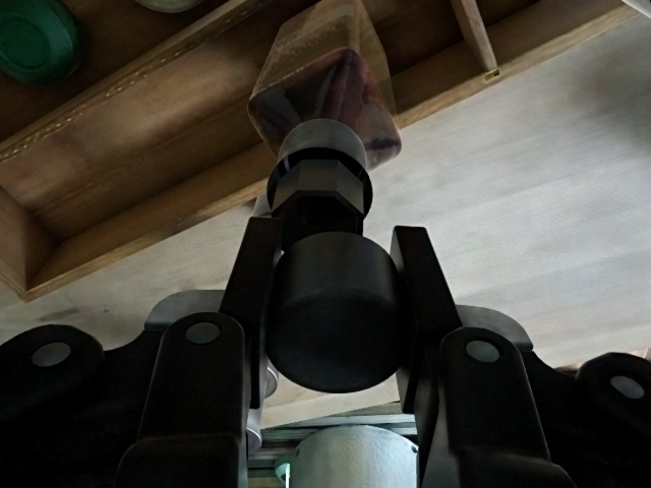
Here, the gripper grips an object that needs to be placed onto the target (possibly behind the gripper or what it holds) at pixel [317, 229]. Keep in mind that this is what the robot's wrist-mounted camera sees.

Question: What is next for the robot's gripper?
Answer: Swing the object's back end 2° farther from the camera, pivoting on its leading end. Shift the object 5 mm left and 5 mm closer to the camera. Then push it straight on.
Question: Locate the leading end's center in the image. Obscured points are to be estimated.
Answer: [336, 283]
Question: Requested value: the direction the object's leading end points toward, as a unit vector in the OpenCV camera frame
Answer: [0.02, -0.57, 0.82]
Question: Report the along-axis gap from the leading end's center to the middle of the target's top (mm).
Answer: 13 mm
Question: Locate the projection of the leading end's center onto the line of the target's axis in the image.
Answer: [314, 265]
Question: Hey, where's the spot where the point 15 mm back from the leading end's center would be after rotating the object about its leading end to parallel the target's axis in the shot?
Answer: [334, 336]
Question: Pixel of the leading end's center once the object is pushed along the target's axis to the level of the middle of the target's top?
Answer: [337, 247]
